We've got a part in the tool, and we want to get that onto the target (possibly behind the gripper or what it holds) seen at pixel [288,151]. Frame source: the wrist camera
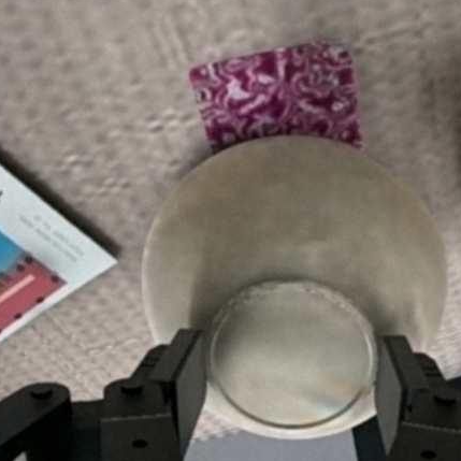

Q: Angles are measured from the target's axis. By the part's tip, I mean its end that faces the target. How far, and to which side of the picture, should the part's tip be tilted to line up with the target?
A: 3° to the left
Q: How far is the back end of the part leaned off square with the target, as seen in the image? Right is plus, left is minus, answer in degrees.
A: -3°
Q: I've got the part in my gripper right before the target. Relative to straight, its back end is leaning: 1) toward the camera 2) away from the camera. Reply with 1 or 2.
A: 1
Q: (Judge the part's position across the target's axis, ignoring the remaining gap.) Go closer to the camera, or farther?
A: Closer.
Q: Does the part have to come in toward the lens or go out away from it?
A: in
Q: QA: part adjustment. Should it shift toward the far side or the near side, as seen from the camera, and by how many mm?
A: Near side, 32.4 mm
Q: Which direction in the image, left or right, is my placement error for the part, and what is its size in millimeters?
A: Left, 5.9 mm
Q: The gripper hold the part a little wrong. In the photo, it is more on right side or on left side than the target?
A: Left side
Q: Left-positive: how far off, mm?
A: 5.9 mm
